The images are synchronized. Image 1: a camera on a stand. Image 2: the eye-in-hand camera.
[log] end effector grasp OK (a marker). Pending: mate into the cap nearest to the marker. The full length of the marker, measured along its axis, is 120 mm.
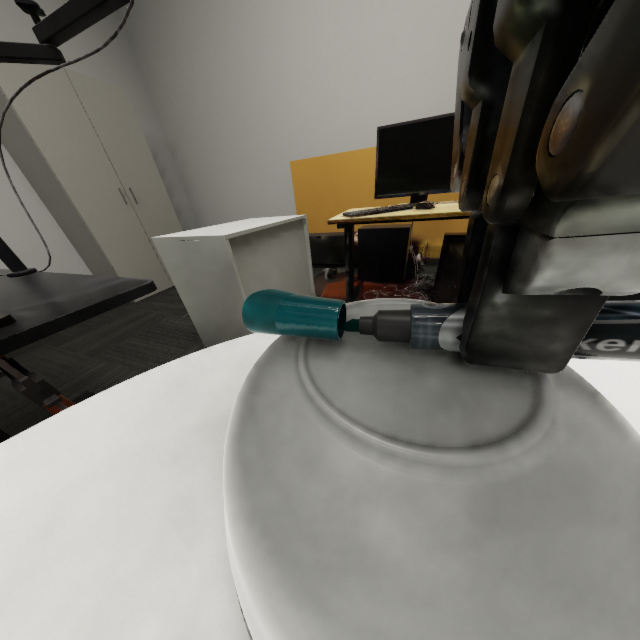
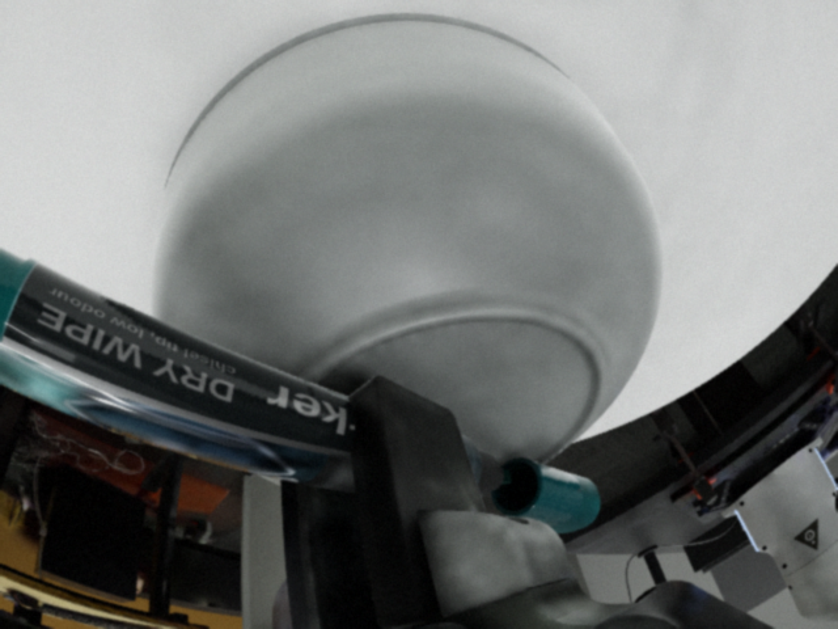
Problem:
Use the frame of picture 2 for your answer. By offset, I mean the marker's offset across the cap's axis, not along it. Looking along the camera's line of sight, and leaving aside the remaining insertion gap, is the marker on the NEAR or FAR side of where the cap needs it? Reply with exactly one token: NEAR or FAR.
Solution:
FAR

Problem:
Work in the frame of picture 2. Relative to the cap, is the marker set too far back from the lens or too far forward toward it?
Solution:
Too far back from the lens, 3.3 mm.

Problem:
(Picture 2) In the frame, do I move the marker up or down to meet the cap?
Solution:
down

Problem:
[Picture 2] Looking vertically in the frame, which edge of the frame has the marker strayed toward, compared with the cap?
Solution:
The top edge

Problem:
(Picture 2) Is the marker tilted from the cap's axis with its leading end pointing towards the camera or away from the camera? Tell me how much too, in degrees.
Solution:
Away, 5.5°

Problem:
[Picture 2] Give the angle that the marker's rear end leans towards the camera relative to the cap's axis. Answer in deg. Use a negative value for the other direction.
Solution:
+5.5

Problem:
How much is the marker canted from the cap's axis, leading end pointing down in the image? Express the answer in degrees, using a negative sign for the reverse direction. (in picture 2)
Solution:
-4.7

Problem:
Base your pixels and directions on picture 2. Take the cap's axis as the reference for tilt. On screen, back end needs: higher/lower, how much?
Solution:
Higher, 4.7°
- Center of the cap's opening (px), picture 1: (342, 320)
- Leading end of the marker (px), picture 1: (345, 325)
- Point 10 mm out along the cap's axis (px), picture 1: (367, 323)
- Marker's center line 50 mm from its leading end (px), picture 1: (500, 329)
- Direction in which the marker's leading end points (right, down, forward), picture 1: [-0.92, -0.01, 0.39]
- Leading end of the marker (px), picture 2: (505, 478)
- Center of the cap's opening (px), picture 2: (515, 486)
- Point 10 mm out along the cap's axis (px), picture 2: (494, 479)
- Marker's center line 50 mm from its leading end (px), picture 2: (369, 448)
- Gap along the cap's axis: 0.9 mm
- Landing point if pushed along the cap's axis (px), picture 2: (507, 478)
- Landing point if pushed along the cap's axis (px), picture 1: (343, 325)
